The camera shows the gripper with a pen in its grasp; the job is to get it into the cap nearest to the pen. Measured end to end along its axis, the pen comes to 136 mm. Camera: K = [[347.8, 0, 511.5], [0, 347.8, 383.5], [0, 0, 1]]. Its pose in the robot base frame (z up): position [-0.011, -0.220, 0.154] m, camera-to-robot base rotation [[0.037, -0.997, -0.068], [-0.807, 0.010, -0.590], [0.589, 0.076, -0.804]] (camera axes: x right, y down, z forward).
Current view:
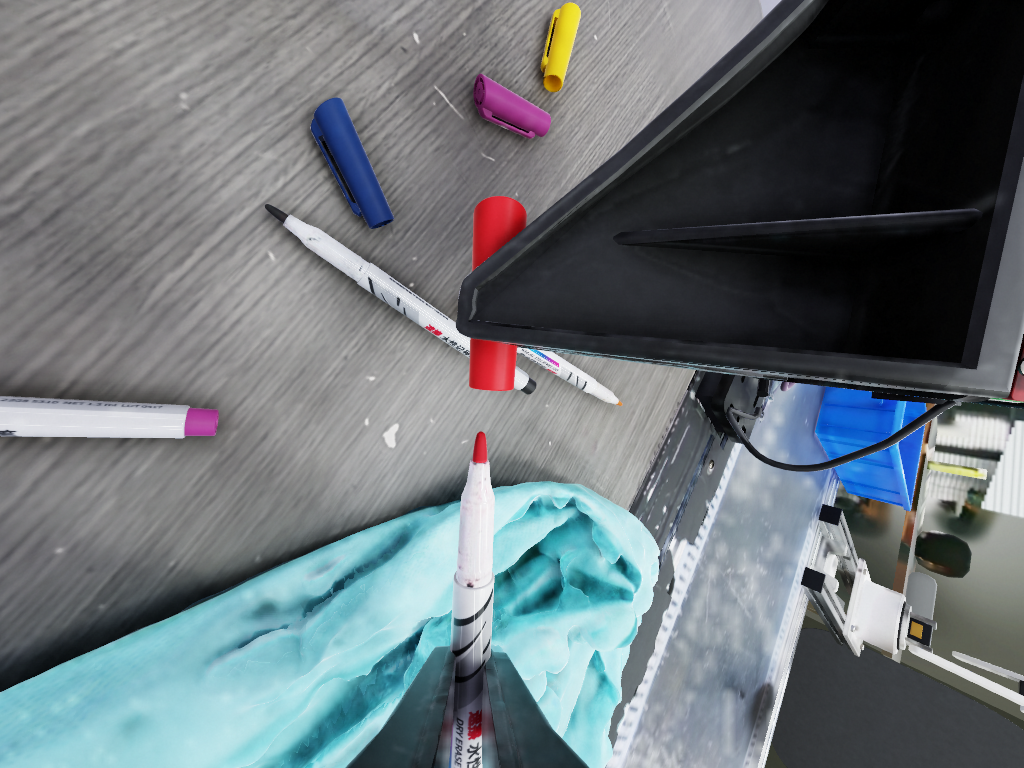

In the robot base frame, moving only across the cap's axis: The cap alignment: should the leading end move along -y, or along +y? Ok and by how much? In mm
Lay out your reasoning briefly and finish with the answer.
Move right ≈ 1.9 mm, along [-0.02, -0.84, 0.53]
Move farther from the camera ≈ 2.2 mm, along [0.03, -0.54, -0.84]
y: 1.9 × -0.84 + 2.2 × -0.54 = -2.8 mm
Answer: -y, 2.8 mm
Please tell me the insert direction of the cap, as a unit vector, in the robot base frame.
[1.00, 0.00, 0.03]
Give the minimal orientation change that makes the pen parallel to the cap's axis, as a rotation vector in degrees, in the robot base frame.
[0, 0, 0]
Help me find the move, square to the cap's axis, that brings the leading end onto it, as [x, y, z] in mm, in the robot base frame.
[0.0, -2.8, -0.8]
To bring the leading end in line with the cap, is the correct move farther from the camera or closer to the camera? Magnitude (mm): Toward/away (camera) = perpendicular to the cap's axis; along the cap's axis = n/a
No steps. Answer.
farther, 2.2 mm
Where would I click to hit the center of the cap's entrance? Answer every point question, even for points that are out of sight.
(491, 388)
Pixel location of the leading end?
(481, 431)
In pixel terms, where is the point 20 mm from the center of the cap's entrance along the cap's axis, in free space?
(487, 469)
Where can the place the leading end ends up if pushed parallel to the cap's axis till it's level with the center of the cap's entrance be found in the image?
(483, 388)
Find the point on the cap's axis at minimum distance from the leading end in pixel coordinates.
(489, 429)
